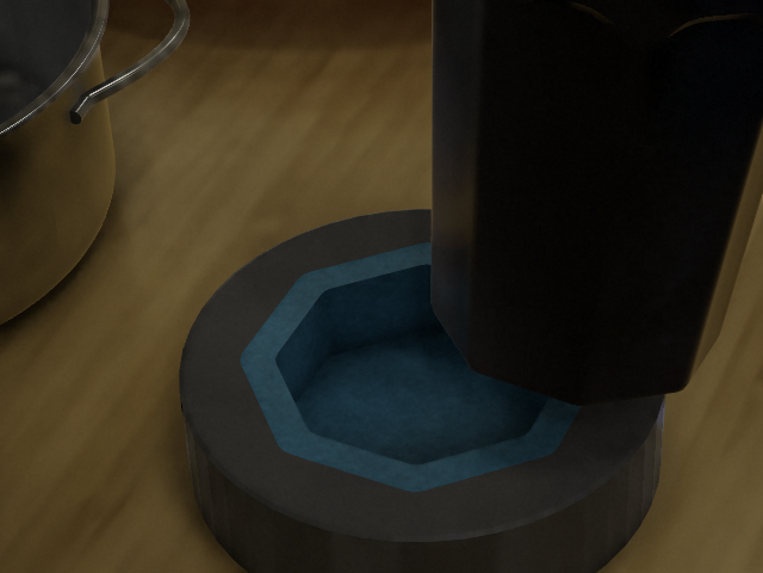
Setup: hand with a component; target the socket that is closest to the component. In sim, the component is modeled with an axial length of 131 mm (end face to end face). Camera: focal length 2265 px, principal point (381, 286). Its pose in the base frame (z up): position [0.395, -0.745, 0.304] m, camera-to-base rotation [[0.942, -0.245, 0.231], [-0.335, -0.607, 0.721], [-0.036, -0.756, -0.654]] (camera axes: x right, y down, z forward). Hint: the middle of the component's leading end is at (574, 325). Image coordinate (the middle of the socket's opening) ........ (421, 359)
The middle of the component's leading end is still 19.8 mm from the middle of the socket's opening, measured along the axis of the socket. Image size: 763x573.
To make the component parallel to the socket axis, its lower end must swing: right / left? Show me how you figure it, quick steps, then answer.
Lower end at (574, 325)
50 mm back along its center line: (611, 85)
If it were straight, that would be at (580, 106)
The difference has a component of 33.1 px right
At about 5.86 px/mm, that's 33.1 / 5.86 = 5.6 mm
Its upper end leans asin(5.6 / 50) = 6° that way, so its lower end points left
=> right
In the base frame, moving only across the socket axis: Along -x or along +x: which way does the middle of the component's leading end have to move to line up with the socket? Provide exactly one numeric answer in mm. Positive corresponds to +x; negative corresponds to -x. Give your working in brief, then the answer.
Move right ≈ -29.0 mm, along [0.93, -0.37, 0.00]
Move to the far side ≈ 12.3 mm, along [0.37, 0.93, 0.00]
x: -29.0 × 0.93 + 12.3 × 0.37 = -22.4 mm
=> -22.4
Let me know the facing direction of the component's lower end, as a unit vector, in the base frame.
[-0.16, -0.09, -0.98]
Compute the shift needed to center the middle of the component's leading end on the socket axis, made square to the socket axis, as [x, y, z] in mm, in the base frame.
[-22.4, 22.1, 0.0]
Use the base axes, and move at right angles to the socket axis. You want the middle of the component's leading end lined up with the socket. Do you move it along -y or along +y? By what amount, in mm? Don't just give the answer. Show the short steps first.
Move right ≈ -29.0 mm, along [0.93, -0.37, 0.00]
Move to the far side ≈ 12.3 mm, along [0.37, 0.93, 0.00]
y: -29.0 × -0.37 + 12.3 × 0.93 = 22.2 mm
=> 22.2 mm +y
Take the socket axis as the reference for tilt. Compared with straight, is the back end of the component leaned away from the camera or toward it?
Away from the camera
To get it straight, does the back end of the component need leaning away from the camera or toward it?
Toward the camera
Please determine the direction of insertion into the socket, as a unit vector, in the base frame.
[0.00, 0.00, -1.00]
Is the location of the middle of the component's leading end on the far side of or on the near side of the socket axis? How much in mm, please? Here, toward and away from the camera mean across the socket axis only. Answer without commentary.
12.3 mm to the near side
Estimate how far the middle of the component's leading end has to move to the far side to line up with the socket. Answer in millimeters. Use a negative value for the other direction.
12.3
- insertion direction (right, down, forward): [0.04, 0.76, 0.65]
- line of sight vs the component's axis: 57 degrees
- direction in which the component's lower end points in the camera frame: [-0.08, 0.84, 0.54]
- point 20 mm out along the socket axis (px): (419, 281)
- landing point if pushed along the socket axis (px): (572, 403)
